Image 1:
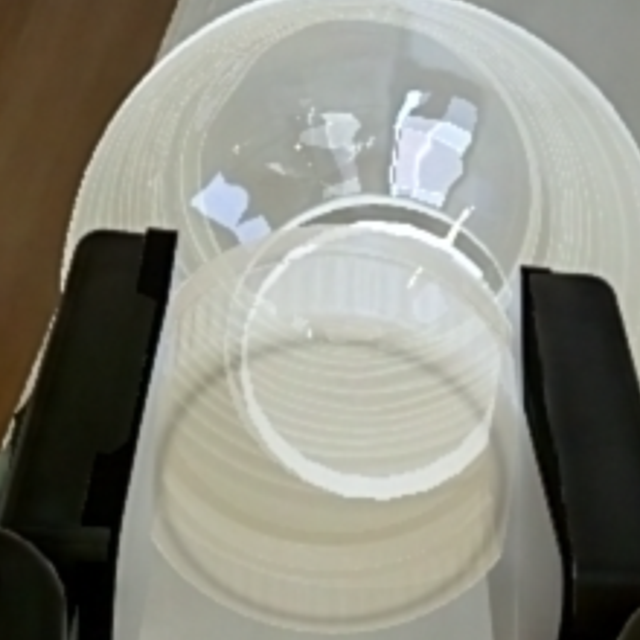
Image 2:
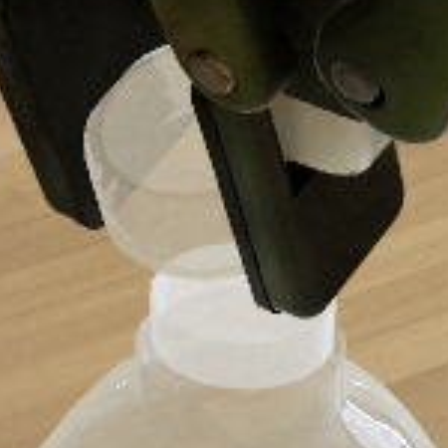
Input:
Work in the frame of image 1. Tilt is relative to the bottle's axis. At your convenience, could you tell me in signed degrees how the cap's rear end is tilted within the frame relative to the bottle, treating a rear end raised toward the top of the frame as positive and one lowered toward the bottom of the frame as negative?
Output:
-22°
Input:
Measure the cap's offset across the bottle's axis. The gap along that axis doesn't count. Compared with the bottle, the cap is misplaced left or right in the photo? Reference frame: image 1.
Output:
Left
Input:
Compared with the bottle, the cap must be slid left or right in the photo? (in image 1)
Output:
Right
